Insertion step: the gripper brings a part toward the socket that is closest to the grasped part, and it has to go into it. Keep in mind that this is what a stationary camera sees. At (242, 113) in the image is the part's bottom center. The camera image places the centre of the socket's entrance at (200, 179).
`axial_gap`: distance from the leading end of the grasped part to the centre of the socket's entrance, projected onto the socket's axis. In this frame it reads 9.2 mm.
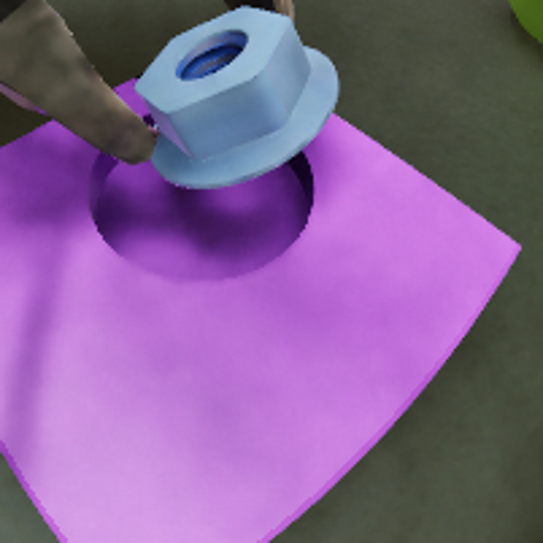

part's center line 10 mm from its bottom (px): (216, 65)
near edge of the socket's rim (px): (194, 281)
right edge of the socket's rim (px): (313, 180)
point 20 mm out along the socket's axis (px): (198, 91)
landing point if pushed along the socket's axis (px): (239, 150)

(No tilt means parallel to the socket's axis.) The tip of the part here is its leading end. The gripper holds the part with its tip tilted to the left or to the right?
The tip is tilted to the right.

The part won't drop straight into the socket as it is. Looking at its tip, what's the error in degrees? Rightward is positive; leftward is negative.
+25°

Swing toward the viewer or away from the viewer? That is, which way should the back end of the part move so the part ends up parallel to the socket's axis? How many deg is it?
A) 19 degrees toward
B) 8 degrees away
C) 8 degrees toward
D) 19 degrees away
C

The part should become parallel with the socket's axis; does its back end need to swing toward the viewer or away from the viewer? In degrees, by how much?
toward, 8 degrees

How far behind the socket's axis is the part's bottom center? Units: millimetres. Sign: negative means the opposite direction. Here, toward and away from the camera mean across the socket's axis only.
+6.9

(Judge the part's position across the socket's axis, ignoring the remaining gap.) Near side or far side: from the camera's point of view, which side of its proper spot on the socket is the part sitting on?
Far side
